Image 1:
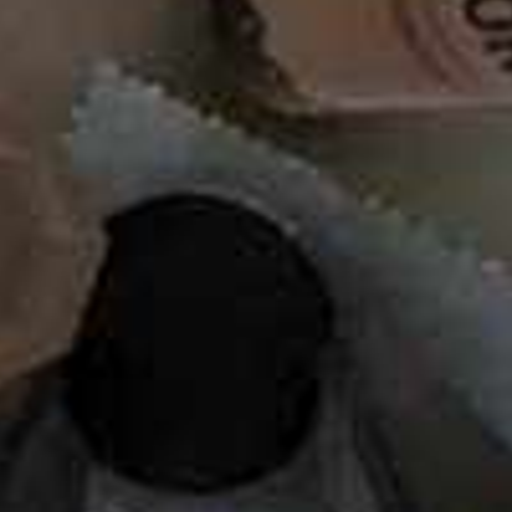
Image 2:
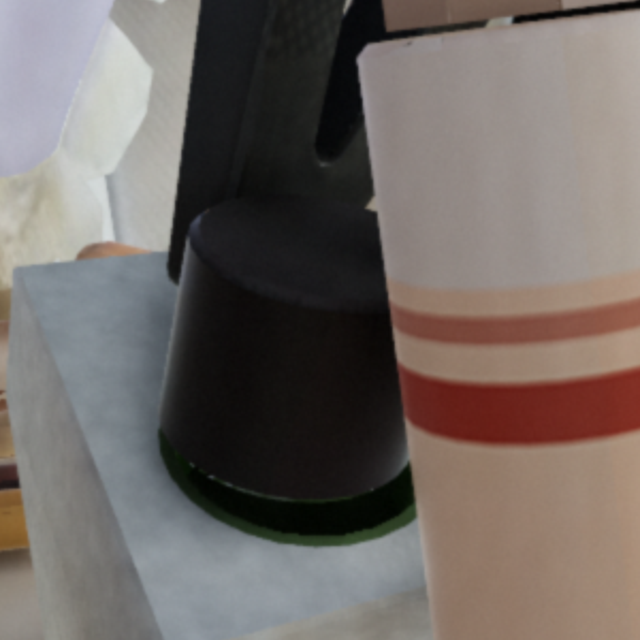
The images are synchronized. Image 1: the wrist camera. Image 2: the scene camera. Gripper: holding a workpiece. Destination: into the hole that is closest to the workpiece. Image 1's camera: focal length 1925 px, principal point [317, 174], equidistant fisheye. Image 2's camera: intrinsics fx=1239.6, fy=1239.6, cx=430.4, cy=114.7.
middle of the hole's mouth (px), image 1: [191, 346]
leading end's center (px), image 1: [195, 317]
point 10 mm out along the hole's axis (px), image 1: [177, 342]
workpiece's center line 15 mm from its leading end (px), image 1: [188, 336]
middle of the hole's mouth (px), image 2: [304, 439]
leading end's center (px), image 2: [285, 430]
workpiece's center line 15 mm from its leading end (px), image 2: [321, 254]
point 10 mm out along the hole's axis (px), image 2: [324, 336]
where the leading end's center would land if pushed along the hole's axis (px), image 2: [282, 449]
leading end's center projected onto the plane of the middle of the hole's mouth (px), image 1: [197, 318]
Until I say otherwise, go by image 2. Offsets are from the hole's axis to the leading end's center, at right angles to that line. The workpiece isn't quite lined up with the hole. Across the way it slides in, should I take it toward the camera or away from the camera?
away
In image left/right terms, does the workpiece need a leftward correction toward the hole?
No
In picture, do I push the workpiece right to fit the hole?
Yes
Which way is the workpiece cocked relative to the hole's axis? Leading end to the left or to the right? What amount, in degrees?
left, 1°
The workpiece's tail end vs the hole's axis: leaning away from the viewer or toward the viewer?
away
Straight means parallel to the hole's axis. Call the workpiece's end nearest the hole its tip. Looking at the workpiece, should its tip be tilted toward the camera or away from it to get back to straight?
away
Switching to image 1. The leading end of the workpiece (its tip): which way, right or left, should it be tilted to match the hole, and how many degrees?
Right, 4°
